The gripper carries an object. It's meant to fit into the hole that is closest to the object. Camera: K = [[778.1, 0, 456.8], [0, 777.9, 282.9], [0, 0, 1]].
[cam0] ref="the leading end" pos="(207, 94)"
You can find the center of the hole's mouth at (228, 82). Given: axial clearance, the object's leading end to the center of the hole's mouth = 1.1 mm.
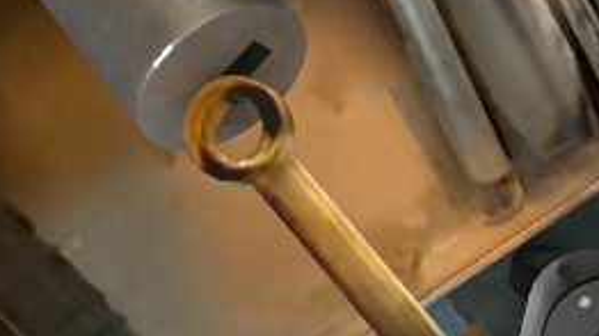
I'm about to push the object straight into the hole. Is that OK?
Not yet. Tilt the object's back end 5° nearer to the camera, pivoting on its leading end. Move the object 4.2 mm to the right and 2.8 mm further from the camera. Then push it straight in.
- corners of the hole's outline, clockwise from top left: (254, 39), (273, 51), (203, 123), (182, 114)
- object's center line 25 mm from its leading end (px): (293, 194)
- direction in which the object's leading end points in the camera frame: [-0.65, -0.75, 0.12]
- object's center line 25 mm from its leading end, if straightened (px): (287, 193)
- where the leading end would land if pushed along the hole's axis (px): (204, 89)
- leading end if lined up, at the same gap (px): (231, 87)
